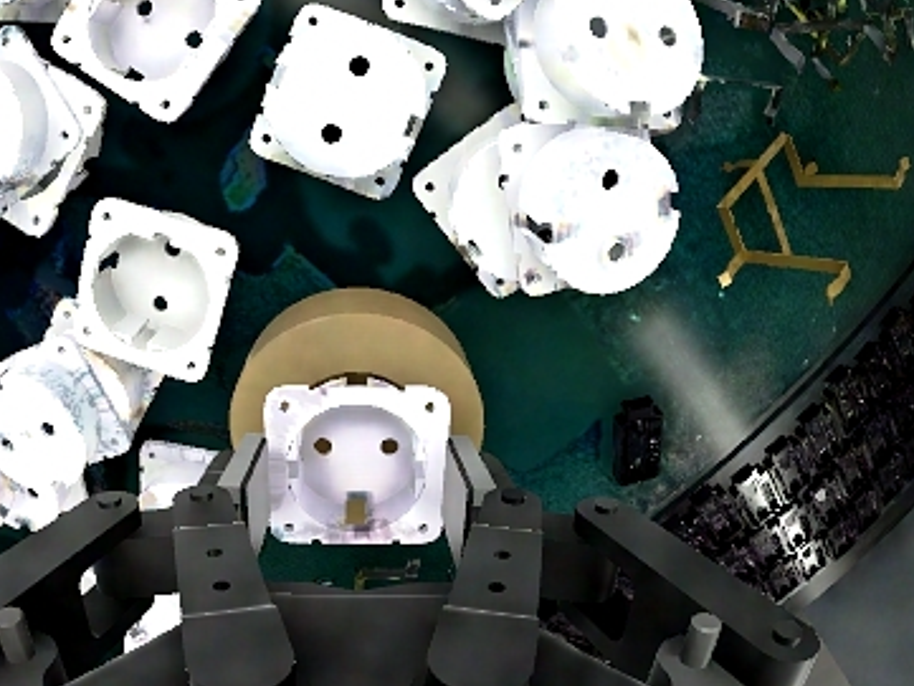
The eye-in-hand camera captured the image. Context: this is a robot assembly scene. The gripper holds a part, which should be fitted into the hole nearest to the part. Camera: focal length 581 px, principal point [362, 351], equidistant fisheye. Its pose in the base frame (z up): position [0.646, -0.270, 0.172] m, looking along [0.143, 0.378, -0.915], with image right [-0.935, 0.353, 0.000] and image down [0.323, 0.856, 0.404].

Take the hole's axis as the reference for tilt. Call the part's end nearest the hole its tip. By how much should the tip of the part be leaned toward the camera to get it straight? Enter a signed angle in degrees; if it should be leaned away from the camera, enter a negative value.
12°
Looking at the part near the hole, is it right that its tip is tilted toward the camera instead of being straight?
No
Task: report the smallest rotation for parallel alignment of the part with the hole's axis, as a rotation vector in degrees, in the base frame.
[-11, 5, 0]
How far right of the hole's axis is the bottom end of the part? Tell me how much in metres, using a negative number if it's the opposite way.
0.0000
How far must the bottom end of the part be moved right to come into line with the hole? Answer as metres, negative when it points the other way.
0.0000
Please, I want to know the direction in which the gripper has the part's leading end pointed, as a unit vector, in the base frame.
[0.08, 0.18, -0.98]
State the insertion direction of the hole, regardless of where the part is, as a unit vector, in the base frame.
[0.00, 0.00, -1.00]
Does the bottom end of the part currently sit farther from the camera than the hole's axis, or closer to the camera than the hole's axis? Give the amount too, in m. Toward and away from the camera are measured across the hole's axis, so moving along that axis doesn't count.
0.0003 m closer
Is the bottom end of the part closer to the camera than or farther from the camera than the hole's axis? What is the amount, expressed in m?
0.0003 m closer
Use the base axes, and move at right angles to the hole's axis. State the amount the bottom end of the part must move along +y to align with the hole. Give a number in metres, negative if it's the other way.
0.0002
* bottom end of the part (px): [356, 445]
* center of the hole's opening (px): [356, 435]
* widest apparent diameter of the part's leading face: 141 px
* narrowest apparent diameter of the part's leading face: 131 px
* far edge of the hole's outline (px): [355, 491]
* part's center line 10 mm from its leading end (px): [356, 458]
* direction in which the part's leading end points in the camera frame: [-0.01, -0.21, 0.98]
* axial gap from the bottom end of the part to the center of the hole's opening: 0.0058 m
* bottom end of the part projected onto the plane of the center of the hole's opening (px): [356, 434]
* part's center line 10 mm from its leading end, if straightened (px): [356, 464]
